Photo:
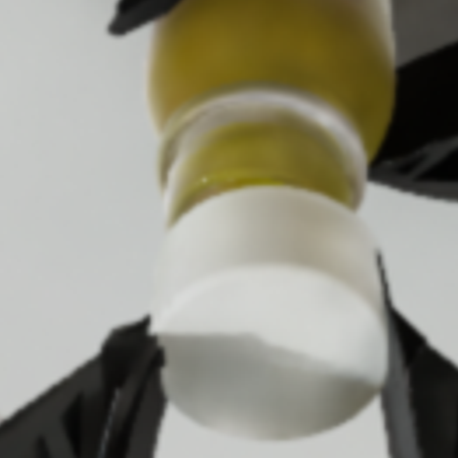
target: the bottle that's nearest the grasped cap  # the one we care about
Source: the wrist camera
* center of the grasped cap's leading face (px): x=271, y=278
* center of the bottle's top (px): x=260, y=244
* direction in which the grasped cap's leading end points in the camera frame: [-0.06, -0.68, 0.73]
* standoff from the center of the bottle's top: 10 mm
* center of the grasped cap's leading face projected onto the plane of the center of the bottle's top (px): x=275, y=230
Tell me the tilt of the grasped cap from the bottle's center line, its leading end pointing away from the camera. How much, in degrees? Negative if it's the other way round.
5
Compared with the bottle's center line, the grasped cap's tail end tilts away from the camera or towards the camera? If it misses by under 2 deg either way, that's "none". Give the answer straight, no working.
towards
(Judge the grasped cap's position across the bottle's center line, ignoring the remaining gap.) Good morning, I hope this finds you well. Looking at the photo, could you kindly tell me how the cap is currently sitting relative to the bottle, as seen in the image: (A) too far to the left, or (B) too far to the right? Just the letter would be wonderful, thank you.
B
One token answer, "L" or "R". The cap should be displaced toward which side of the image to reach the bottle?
L
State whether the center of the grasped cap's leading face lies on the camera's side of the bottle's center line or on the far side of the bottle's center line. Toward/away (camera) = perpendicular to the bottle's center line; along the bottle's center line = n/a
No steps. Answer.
camera's side
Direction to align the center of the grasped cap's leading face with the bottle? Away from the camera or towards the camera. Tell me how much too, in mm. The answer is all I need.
away, 3 mm
